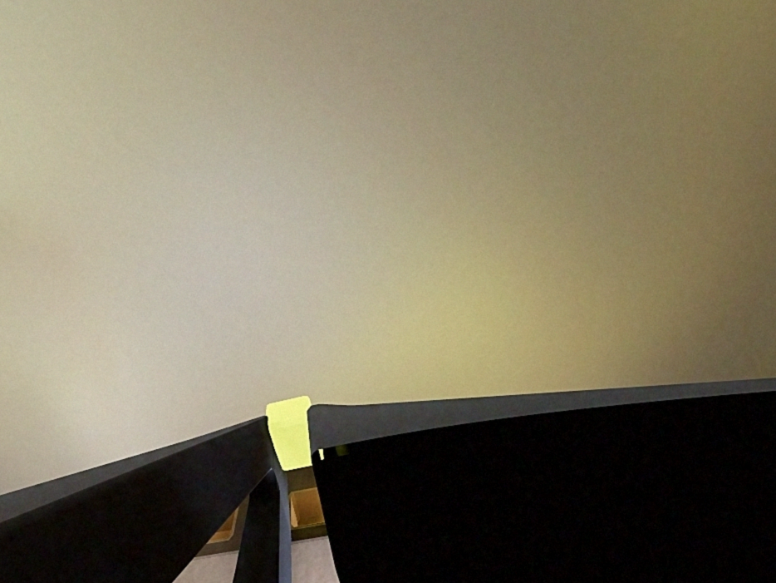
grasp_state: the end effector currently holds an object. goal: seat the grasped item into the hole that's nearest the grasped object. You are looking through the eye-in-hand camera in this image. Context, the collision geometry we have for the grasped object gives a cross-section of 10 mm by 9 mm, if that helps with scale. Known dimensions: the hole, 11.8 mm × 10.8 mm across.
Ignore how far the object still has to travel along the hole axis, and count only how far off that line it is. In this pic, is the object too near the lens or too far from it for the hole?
Too far
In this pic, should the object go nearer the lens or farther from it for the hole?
Nearer
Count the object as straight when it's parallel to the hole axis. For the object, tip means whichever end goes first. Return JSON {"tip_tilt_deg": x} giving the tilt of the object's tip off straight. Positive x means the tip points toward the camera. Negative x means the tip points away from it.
{"tip_tilt_deg": -9}
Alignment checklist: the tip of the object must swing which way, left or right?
left
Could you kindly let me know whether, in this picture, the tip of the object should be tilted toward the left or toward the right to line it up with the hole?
The tip should be tilted toward the left.
